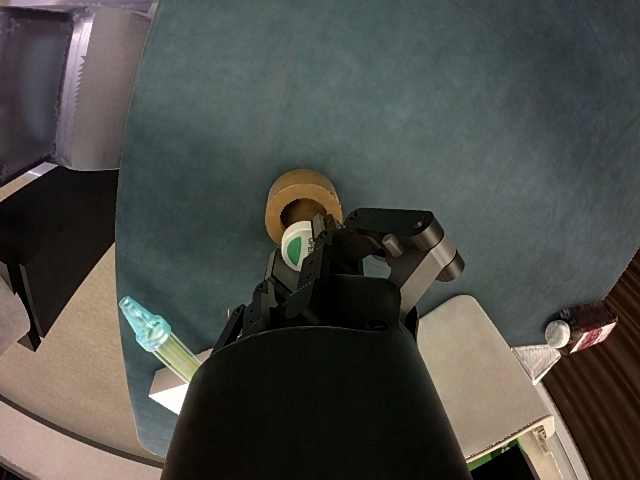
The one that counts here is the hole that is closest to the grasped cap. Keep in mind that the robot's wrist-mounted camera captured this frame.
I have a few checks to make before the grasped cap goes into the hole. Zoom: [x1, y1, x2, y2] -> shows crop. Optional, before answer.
[240, 140, 370, 270]
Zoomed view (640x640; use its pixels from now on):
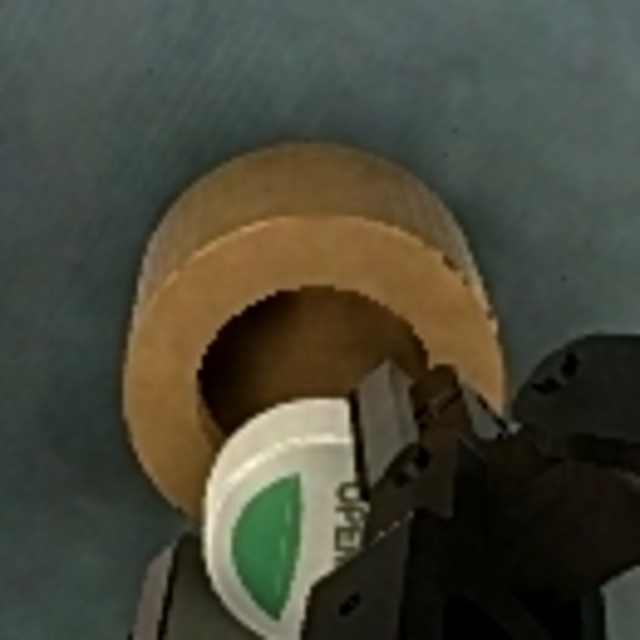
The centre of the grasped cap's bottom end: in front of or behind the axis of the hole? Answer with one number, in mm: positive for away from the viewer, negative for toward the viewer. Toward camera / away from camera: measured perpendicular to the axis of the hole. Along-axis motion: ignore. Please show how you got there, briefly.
Leading end at [320, 505], hole at [315, 397]
Gap along the axis ≈ 4.2 mm
Pushed straight in, it lands at [318, 490]
Its miss has a component of 92.4 px away from the viewer
Scale that way ≈ 6.44 px/mm
Offset = 92.4 / 6.44 = 14.3 mm
Answer: 14.3
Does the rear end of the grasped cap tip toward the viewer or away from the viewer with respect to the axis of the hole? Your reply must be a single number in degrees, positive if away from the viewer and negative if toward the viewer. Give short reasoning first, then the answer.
If it were straight, the grasped cap would be seen about 31° from end-on
It's seen about 24° from end-on
Its rear end leans 31 - 24 = 7° toward the viewer, so its leading end points away from the viewer
Answer: -7
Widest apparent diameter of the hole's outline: 239 px
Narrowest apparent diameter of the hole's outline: 212 px
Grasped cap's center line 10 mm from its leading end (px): [322, 536]
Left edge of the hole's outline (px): [196, 408]
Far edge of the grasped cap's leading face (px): [329, 606]
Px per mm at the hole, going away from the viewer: 6.7
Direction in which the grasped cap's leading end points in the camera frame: [-0.07, -0.39, 0.92]
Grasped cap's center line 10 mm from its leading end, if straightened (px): [323, 545]
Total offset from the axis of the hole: 14.4 mm
